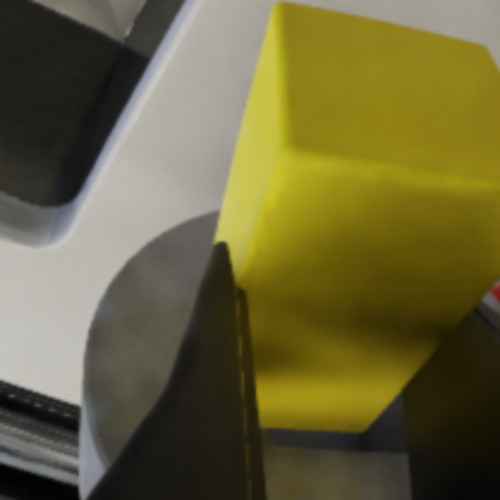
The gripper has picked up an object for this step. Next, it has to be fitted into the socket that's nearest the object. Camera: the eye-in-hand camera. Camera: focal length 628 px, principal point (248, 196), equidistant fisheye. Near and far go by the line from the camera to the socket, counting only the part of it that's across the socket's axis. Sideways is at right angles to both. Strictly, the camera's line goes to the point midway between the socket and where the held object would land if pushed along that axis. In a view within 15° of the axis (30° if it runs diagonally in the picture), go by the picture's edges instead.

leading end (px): (281, 354)
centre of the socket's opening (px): (351, 375)
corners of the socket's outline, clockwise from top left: (263, 299), (414, 318), (445, 454), (269, 445)
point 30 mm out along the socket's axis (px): (417, 268)
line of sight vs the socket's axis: 41 deg
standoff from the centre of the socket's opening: 4.6 mm
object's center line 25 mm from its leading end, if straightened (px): (326, 257)
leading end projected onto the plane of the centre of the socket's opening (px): (274, 369)
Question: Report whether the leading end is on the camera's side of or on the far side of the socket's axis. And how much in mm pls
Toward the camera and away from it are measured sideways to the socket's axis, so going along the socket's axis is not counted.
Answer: 7.4 mm to the camera's side
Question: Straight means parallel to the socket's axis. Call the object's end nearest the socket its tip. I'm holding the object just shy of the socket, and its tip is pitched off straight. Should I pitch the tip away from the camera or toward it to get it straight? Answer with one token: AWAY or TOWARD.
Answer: TOWARD
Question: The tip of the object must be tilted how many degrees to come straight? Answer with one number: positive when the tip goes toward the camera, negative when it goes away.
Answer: +8°
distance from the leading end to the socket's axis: 15.0 mm
